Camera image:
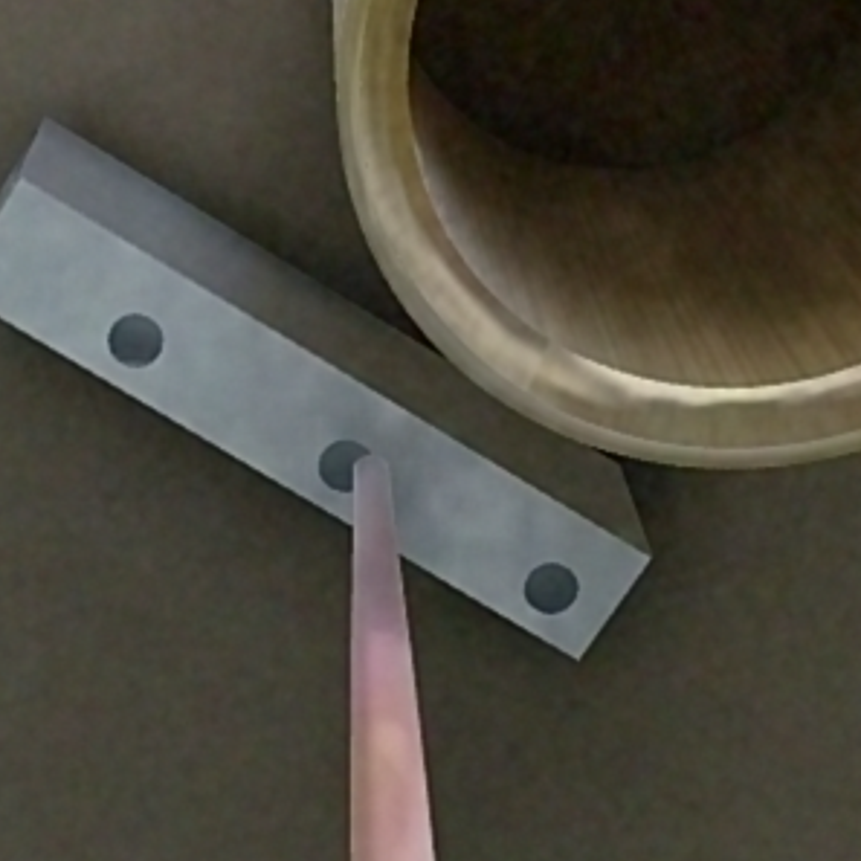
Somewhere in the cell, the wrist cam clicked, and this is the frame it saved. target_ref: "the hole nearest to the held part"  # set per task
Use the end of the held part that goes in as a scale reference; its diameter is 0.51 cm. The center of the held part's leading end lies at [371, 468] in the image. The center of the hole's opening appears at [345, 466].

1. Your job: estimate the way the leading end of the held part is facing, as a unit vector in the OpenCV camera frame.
[0.05, -0.26, 0.96]
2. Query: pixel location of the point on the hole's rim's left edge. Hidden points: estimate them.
[317, 468]
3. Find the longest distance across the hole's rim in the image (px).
56 px
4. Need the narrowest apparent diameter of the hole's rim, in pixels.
52 px
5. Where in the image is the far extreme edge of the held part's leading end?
[372, 484]
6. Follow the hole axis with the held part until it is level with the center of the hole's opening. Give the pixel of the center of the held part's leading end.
[370, 465]
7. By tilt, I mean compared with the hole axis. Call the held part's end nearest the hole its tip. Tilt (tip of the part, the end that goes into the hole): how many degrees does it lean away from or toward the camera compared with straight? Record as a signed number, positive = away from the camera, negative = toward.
4°
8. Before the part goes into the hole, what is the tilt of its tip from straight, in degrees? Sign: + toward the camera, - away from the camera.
-4°
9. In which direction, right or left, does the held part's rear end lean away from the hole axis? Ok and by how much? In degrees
0°
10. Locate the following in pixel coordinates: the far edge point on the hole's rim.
[347, 492]
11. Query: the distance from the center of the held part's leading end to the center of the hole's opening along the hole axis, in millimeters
1.2 mm
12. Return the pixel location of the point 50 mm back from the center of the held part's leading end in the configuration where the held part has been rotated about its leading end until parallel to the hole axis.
[381, 599]
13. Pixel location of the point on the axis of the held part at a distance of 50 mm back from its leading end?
[376, 572]
